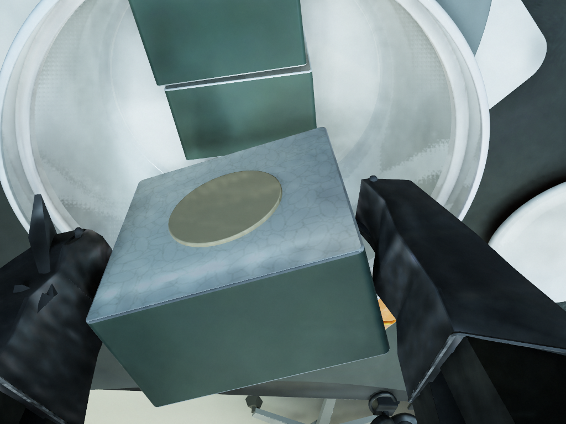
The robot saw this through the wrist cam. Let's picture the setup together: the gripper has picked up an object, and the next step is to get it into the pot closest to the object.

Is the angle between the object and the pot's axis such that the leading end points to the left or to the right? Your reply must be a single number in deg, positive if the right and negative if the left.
0
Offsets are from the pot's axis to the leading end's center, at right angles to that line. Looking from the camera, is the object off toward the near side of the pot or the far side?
Near side
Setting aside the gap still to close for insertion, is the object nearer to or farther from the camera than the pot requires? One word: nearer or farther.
nearer
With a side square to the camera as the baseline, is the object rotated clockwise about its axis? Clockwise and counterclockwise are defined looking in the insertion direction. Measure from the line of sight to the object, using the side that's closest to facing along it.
No
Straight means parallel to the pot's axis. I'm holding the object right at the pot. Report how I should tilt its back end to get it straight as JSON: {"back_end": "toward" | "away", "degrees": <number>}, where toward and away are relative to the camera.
{"back_end": "away", "degrees": 6}
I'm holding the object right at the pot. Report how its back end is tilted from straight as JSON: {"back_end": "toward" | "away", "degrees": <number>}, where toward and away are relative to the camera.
{"back_end": "toward", "degrees": 6}
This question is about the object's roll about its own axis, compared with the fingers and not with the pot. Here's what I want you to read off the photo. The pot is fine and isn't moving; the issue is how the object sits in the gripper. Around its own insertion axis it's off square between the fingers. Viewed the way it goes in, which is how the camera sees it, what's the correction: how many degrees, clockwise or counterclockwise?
13 degrees clockwise
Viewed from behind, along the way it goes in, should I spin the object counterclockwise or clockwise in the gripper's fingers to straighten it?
clockwise
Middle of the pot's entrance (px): x=250, y=192
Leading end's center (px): x=247, y=196
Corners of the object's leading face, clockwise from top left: x=138, y=180, x=325, y=124, x=348, y=211, x=181, y=257
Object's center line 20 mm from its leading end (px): x=246, y=262
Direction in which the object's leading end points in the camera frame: [-0.06, -0.57, 0.82]
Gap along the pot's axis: 18.8 mm
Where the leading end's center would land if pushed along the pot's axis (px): x=248, y=145
